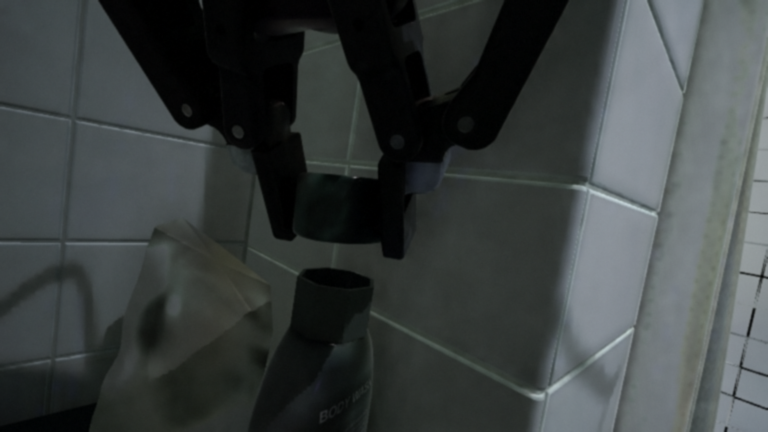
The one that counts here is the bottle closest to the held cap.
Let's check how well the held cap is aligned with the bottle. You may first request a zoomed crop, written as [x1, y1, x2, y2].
[250, 150, 420, 320]
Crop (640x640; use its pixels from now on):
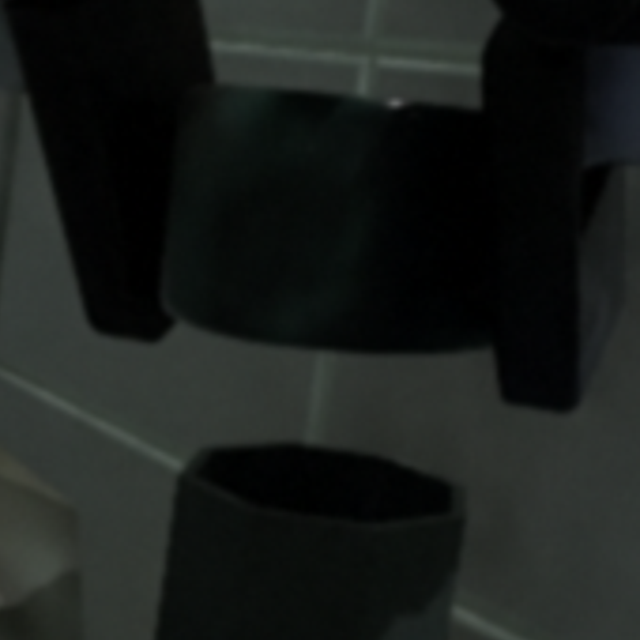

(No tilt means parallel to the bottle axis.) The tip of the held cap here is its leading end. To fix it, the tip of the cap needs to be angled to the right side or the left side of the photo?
It needs to be angled to the left side.

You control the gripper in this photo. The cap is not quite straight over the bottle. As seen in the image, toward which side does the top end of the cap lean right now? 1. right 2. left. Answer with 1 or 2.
2

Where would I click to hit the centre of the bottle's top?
(327,479)

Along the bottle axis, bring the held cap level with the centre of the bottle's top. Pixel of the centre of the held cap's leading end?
(317,488)

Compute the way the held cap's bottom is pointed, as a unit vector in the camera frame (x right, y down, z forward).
[-0.10, 0.99, 0.06]

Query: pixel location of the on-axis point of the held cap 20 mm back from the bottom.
(359,132)

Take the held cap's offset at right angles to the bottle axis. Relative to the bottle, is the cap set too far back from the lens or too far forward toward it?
Too far forward toward the lens, 4 mm.

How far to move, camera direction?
4 mm away from the camera.

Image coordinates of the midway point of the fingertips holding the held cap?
(357,334)

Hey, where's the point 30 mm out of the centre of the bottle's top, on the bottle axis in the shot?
(368,198)

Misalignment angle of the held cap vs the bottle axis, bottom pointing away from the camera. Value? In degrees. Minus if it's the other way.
-1

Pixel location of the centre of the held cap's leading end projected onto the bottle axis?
(350,324)

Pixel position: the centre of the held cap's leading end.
(340,328)
